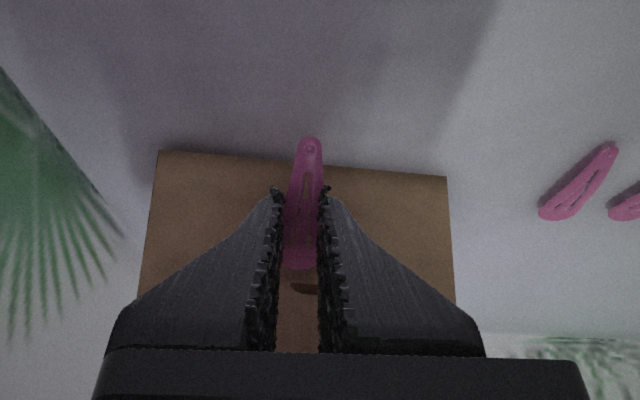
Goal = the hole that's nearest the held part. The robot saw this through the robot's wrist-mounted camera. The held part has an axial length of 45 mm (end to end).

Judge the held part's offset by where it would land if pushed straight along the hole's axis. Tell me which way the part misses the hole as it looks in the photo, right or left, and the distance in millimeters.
Left, 6.2 millimeters

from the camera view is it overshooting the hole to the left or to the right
to the left

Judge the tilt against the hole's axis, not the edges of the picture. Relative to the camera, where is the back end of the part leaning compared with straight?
Away from the camera

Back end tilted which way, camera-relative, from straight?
Away from the camera.

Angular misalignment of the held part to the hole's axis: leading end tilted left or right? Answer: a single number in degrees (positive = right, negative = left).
10

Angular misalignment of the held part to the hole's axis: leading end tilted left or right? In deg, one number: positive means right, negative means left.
10

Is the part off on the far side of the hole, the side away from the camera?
Yes

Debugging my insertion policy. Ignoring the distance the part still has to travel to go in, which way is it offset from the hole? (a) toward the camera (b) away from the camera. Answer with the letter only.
b
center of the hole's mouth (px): [314, 289]
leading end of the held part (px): [298, 269]
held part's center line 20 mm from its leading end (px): [303, 217]
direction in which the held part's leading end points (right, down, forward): [-0.09, 0.73, 0.68]

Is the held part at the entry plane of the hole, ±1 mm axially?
no
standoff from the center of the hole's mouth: 5.9 mm
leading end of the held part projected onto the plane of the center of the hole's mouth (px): [295, 277]
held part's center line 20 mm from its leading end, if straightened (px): [307, 240]
